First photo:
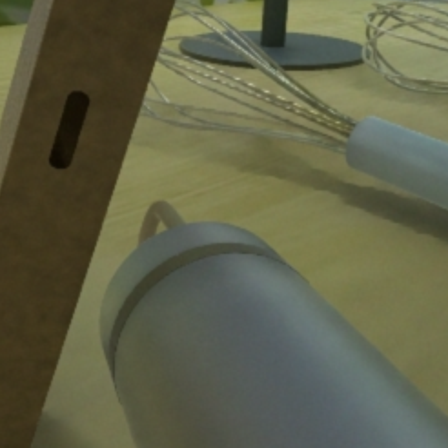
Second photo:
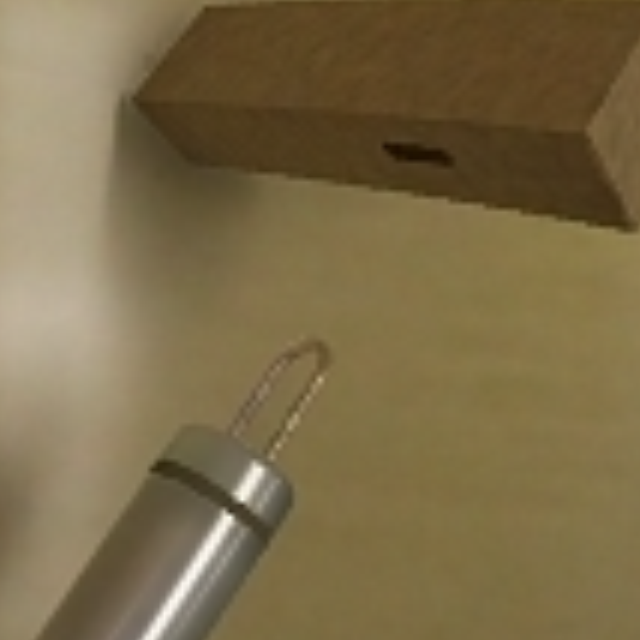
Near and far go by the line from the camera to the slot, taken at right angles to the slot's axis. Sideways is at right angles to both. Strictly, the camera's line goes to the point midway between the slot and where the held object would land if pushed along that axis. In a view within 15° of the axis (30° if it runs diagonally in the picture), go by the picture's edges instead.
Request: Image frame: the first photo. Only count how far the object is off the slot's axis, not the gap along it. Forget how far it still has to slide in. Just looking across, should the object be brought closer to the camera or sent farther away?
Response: closer

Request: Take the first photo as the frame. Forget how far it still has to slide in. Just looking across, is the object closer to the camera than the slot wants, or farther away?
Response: farther away

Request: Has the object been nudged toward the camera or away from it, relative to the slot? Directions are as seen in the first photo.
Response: Away from it

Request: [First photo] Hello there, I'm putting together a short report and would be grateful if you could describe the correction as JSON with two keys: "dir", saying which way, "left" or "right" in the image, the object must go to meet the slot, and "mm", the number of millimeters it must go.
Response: {"dir": "left", "mm": 3.2}

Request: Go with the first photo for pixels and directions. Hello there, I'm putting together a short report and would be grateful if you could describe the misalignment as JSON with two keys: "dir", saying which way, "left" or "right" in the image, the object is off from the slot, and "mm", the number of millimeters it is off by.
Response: {"dir": "right", "mm": 3.2}

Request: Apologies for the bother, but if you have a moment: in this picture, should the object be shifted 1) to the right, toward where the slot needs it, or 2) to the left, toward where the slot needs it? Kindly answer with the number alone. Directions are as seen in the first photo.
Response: 2

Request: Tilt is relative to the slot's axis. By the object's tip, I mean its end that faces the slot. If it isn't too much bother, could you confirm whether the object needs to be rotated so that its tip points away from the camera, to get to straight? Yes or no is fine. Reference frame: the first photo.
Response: No

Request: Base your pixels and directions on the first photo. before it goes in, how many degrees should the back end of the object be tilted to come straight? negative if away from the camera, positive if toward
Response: -4°

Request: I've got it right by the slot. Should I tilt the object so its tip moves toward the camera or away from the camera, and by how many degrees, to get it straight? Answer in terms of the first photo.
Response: Tip toward the camera, 4°

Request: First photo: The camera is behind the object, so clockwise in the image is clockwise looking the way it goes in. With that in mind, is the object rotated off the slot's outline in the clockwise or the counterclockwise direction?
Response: It's rotated off in the counterclockwise direction.

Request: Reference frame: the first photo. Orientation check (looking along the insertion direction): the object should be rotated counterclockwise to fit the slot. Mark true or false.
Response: False

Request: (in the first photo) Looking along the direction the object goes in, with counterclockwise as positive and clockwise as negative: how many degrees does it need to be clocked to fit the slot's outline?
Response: -6°
